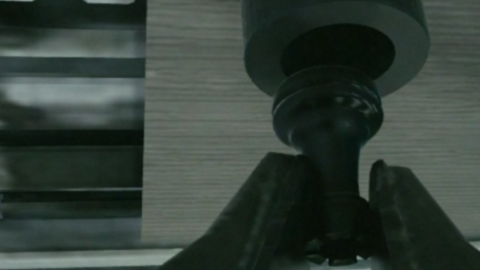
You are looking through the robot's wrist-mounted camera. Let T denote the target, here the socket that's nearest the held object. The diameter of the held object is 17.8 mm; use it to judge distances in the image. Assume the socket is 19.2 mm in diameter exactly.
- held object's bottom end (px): (325, 96)
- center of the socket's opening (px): (338, 58)
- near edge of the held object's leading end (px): (321, 63)
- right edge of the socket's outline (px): (395, 52)
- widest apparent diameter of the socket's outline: 116 px
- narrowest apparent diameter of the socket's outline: 66 px
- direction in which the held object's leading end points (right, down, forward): [-0.10, -0.80, 0.60]
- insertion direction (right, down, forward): [-0.11, -0.82, 0.56]
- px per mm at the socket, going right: 6.0
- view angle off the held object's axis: 54 deg

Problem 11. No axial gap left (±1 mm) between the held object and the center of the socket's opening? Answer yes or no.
no
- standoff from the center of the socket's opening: 8 mm
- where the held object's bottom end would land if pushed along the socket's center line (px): (321, 57)
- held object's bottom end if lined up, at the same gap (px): (342, 97)

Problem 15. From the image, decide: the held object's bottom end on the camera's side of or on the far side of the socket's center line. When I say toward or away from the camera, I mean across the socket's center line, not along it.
camera's side

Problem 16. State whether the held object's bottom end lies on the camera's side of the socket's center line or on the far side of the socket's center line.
camera's side

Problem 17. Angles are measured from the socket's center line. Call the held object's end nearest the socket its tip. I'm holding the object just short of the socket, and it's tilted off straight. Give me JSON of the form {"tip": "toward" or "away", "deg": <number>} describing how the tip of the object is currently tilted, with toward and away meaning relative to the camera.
{"tip": "away", "deg": 3}

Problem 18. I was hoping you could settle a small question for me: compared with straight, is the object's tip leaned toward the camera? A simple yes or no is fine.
No

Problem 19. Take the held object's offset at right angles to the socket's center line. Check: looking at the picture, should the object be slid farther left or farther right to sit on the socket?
Farther right

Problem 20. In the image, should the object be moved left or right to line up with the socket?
Right
